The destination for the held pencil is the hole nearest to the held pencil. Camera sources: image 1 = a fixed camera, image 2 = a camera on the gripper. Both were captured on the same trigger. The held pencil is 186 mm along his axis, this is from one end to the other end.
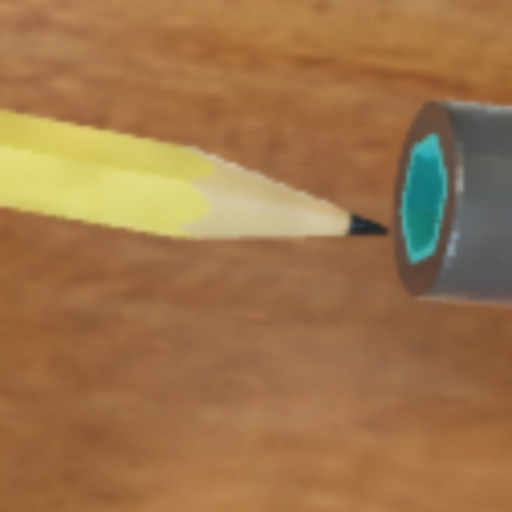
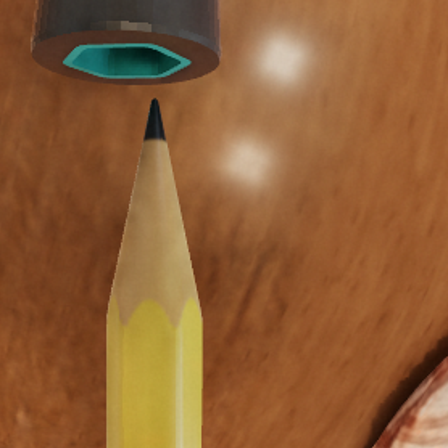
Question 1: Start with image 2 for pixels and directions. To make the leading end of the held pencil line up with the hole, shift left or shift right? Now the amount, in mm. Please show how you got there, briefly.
Leading end at (154, 97), hole at (125, 63)
Gap along the axis ≈ 2.9 mm
Pushed straight in, it lands at (155, 68)
Its miss has a component of 30.1 px right
Scale that way ≈ 10.78 px/mm
Offset = 30.1 / 10.78 = 2.8 mm
Final answer: left, 2.8 mm

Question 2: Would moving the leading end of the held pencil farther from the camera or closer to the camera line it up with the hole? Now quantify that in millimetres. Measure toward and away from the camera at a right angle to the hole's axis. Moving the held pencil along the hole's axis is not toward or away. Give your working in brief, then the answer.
Image 2: leading end at (154, 97), hole at (125, 63)
Image 1: leading end at (389, 231), hole at (423, 198)
Let g be the gap along the axis, d the offset away from image 2's camera, and s the offset to the right in image 2
s ≈ 2.8 mm
In image 2 it looks 3.1 mm out along the axis: 0.96 g + 0.28 d - 0.01 s = 3.1
In image 1 it looks 3.1 mm across the axis (down is positive): 0.57 d + 0.82 s = 3.1
Solving: g = 2.8 mm, d = 1.4 mm
Final answer: closer, 1.4 mm

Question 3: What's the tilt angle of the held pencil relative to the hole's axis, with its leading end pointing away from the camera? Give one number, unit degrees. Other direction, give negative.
10
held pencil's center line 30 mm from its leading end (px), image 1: (59, 168)
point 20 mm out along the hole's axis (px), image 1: (198, 177)
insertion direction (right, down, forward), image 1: [0.97, 0.09, 0.23]
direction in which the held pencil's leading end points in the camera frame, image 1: [0.91, 0.18, 0.37]
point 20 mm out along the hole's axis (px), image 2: (118, 285)
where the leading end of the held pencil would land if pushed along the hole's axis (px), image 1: (421, 234)

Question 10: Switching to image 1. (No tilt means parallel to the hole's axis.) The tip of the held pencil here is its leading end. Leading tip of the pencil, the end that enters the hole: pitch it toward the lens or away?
Toward the lens
